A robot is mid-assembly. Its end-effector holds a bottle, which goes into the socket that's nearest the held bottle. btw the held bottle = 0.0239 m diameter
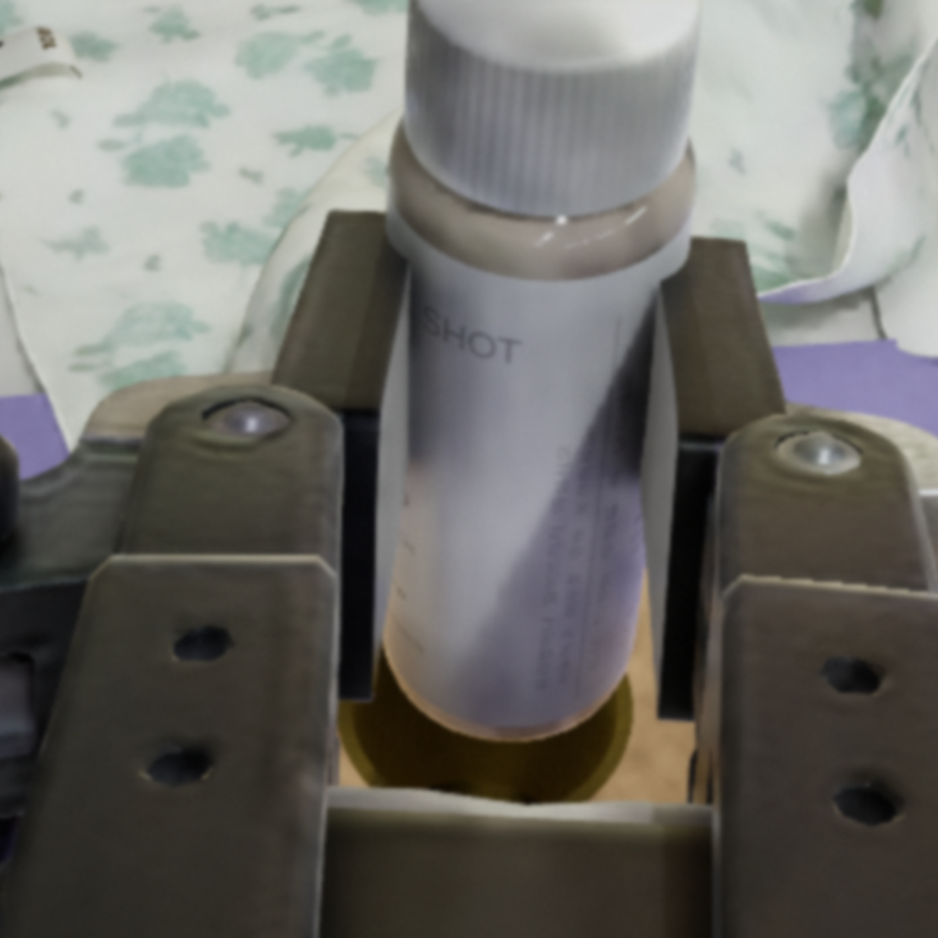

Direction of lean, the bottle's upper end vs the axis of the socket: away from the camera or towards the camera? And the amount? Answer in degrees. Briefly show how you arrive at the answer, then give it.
If it were straight, the bottle would be seen about 37° from end-on
It's seen about 36° from end-on
Its upper end leans 37 - 36 = 1° towards the camera, so its lower end points away from the camera
Answer: Towards, 1 degree

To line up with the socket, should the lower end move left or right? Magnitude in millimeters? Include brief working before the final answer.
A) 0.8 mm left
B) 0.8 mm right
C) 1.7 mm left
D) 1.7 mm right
Lower end at [507, 641], socket at [485, 700]
Gap along the axis ≈ 13.7 mm
Pushed straight in, it lands at [499, 727]
Its miss has a component of 16.8 px right
Scale that way ≈ 10.03 px/mm
Offset = 16.8 / 10.03 = 1.7 mm
Answer: C

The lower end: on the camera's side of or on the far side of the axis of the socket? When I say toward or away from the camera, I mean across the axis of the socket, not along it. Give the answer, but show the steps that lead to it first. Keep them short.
Lower end at [507, 641], socket at [485, 700]
Gap along the axis ≈ 13.7 mm
Pushed straight in, it lands at [499, 727]
Its miss has a component of 25.8 px towards the camera
Scale that way ≈ 8.56 px/mm
Offset = 25.8 / 8.56 = 3.0 mm
Answer: Camera's side

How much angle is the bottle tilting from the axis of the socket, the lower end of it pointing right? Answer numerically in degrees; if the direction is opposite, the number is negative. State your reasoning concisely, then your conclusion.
Lower end at [507, 641]
50 mm back along its center line: [536, 258]
If it were straight, that would be at [542, 253]
The difference has a component of 5.6 px left
At about 12.53 px/mm, that's 5.6 / 12.53 = 0.4 mm
Its upper end leans asin(0.4 / 50) = 0° that way
Answer: 0

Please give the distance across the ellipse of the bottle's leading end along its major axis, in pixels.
245 px

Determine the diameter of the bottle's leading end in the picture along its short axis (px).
204 px

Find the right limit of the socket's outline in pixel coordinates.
[617, 711]

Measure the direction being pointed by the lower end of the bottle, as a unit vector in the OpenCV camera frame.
[-0.07, 0.78, 0.63]

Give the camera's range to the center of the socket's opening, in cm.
21.4 cm

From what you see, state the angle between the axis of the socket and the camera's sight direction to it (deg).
36 degrees

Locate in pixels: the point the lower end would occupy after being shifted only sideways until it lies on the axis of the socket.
[492, 614]
